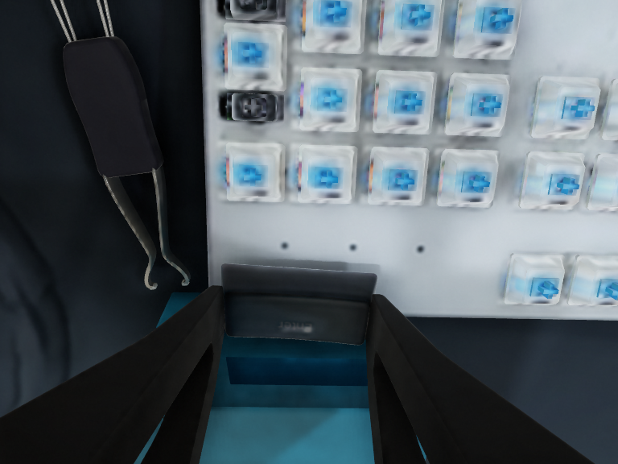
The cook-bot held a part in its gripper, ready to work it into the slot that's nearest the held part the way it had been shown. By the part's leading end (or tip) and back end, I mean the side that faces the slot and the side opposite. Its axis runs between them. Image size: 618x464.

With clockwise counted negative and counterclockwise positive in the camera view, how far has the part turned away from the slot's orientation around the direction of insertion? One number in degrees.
-3.1°
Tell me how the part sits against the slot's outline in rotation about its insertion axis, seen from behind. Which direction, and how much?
Clockwise, 3.1 degrees
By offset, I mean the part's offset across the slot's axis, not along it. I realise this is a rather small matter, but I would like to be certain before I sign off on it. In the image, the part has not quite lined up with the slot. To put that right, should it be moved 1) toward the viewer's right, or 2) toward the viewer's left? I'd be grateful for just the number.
1
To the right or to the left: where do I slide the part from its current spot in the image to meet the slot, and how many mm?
To the right, 2 mm
